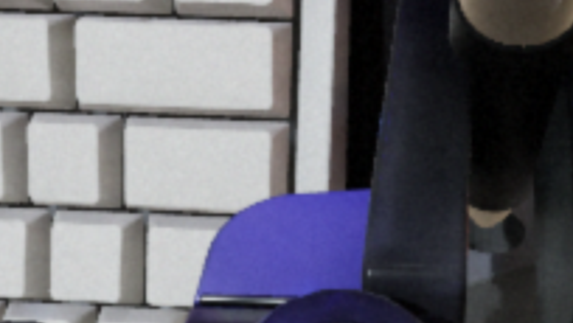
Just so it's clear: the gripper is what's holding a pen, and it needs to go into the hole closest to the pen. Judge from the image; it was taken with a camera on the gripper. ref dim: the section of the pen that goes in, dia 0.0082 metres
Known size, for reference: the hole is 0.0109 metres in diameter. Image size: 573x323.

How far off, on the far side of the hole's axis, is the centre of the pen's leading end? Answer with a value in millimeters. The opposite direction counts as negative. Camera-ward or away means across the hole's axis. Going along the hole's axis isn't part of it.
-3.5
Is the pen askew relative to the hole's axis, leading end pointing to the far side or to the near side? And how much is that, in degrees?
33° to the far side
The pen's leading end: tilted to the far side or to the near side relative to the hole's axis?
Far side
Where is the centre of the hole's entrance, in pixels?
(489, 229)
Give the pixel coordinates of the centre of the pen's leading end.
(486, 215)
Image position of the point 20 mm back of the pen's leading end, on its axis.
(494, 162)
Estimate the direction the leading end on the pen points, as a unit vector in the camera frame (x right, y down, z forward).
[0.05, 0.22, 0.97]
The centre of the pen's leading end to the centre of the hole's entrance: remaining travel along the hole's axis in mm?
5.5 mm
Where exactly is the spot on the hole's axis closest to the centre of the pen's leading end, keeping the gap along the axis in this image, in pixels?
(492, 201)
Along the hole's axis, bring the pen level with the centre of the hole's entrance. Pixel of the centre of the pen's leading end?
(483, 244)
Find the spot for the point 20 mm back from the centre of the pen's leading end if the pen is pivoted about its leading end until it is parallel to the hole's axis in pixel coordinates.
(498, 91)
